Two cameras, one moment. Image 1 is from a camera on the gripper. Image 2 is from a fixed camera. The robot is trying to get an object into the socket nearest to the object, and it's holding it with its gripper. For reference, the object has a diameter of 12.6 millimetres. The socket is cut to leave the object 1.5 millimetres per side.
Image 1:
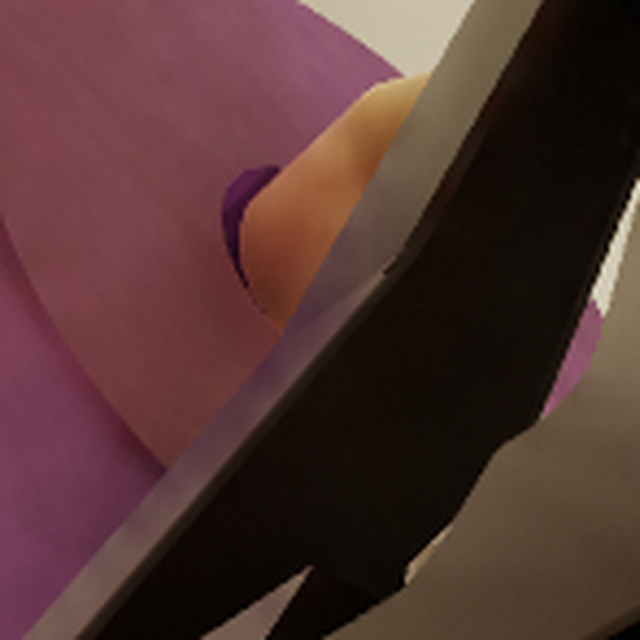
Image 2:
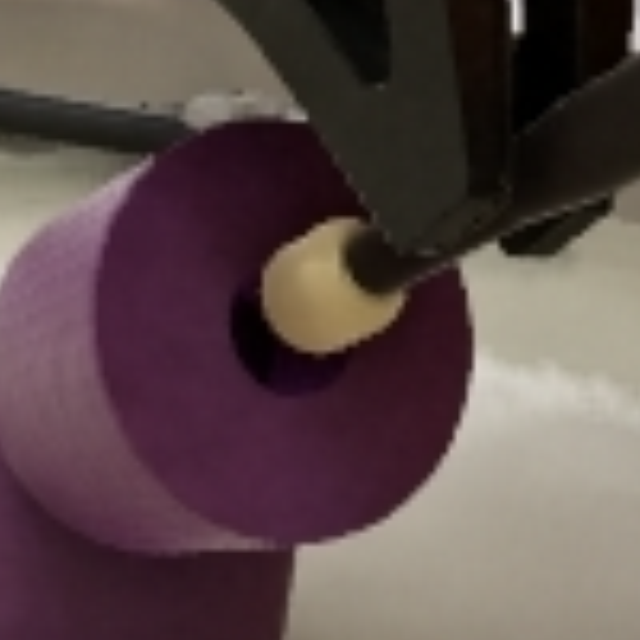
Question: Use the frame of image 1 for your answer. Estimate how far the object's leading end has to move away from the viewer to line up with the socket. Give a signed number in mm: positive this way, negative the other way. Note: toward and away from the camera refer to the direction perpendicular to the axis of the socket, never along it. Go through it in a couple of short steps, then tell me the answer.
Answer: Image 1: leading end at (320, 297), socket at (335, 281)
Image 2: leading end at (305, 301), socket at (293, 326)
Let g be the gap along the axis, d the offset away from image 1's camera, and s the offset downward in image 1
s ≈ 0.0 mm
In image 1 it looks -1.2 mm out along the axis: 0.86 g + 0.5 d = -1.2
In image 2 it looks 2.2 mm out along the axis: 0.47 g - 0.63 d - 0.62 s = 2.2
Solving: g = 0.4 mm, d = -3.2 mm
=> 3.2
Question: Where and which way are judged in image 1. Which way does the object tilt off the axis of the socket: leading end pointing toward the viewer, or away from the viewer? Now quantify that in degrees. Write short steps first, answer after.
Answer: Leading end at (320, 297)
10 mm back along its center line: (434, 193)
If it were straight, that would be at (439, 183)
The difference has a component of 9.9 px toward the viewer
At about 8.94 px/mm, that's 9.9 / 8.94 = 1.1 mm
Its tail end leans asin(1.1 / 10) = 6° that way, so its leading end points away from the viewer
=> away, 6 degrees
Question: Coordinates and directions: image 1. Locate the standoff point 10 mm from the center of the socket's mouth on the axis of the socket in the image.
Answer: (453, 169)
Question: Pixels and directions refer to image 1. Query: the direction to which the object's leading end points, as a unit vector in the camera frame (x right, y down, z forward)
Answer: [-0.63, 0.61, 0.49]
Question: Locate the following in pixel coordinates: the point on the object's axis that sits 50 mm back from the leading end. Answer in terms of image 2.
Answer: (563, 160)
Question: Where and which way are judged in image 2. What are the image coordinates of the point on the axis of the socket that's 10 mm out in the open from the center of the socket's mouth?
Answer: (334, 313)
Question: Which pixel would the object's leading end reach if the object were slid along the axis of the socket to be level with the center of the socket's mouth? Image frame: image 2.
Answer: (303, 302)
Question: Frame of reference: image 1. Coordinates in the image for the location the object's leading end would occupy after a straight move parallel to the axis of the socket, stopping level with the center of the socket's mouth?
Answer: (314, 302)
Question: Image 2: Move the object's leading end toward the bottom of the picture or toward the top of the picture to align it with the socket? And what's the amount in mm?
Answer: down, 2.2 mm
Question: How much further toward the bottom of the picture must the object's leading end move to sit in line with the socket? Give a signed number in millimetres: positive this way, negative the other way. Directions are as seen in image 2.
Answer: 2.2
